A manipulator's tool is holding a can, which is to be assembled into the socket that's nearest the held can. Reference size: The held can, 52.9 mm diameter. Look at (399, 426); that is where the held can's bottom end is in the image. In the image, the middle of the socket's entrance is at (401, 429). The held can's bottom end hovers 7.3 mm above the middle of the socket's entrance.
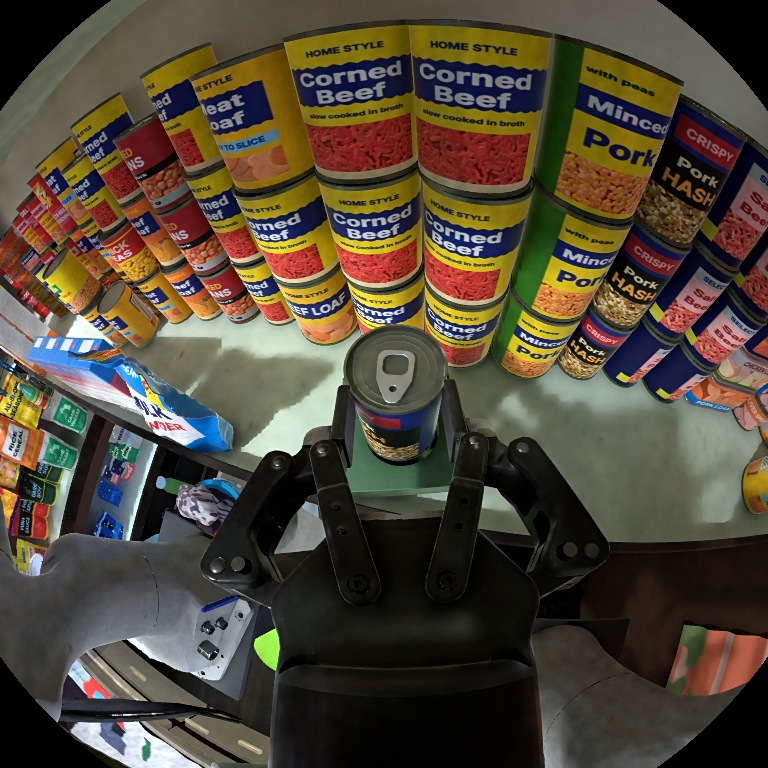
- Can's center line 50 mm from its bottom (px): (397, 394)
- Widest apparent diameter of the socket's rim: 75 px
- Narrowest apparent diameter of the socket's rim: 70 px
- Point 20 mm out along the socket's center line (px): (399, 420)
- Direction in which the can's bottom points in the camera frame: [0.07, 0.49, 0.87]
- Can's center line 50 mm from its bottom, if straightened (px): (393, 399)
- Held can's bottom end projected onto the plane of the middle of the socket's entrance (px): (400, 429)
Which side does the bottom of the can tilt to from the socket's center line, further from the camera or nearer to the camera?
Nearer
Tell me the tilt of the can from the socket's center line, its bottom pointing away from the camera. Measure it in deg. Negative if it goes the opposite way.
-3
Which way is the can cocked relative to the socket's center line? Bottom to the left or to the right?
Left
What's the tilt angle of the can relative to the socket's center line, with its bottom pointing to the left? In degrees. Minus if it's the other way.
4
